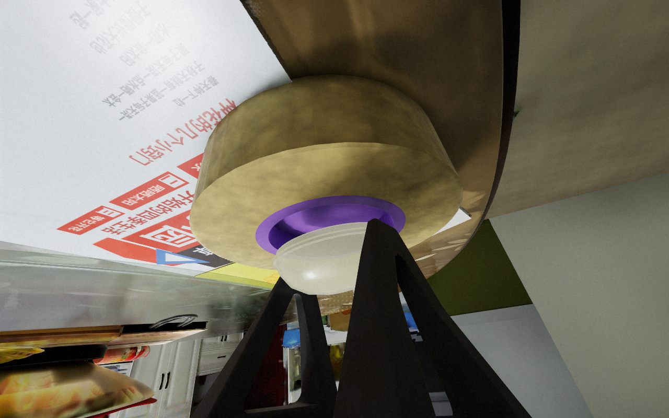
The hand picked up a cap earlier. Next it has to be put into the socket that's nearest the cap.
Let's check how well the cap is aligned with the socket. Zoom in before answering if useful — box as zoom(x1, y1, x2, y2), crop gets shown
zoom(200, 90, 470, 360)
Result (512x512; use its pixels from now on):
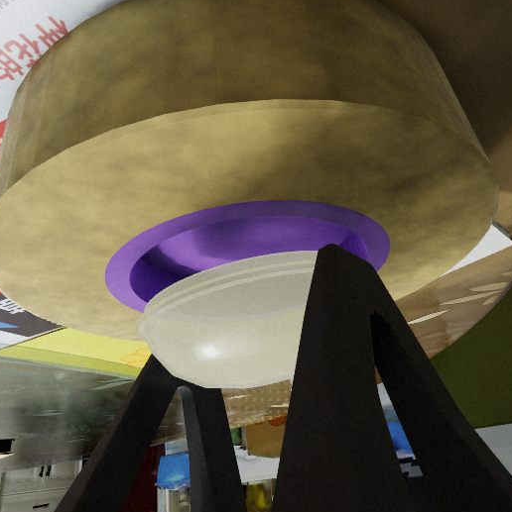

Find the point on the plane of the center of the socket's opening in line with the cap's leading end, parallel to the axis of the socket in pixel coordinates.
[250, 270]

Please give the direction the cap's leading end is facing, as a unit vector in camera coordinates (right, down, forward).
[-0.21, -0.88, 0.43]

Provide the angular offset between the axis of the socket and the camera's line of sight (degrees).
67

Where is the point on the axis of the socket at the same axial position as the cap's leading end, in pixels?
[254, 303]

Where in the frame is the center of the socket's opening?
[250, 277]

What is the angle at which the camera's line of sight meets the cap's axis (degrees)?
74

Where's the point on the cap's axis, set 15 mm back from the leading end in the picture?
[266, 356]

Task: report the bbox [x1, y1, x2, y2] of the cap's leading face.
[144, 250, 357, 329]

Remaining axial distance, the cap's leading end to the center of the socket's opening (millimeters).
7.4 mm

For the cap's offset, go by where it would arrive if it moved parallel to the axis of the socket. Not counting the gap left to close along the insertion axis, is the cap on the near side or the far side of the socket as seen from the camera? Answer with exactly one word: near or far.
near

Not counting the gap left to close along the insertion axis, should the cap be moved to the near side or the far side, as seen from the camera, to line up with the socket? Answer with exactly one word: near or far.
far

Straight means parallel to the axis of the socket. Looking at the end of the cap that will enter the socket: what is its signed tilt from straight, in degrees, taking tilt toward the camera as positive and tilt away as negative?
4°

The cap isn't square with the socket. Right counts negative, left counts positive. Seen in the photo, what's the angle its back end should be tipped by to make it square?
5°

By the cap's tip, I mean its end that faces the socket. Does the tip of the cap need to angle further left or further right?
Further right

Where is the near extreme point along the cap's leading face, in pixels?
[249, 257]

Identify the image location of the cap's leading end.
[253, 296]
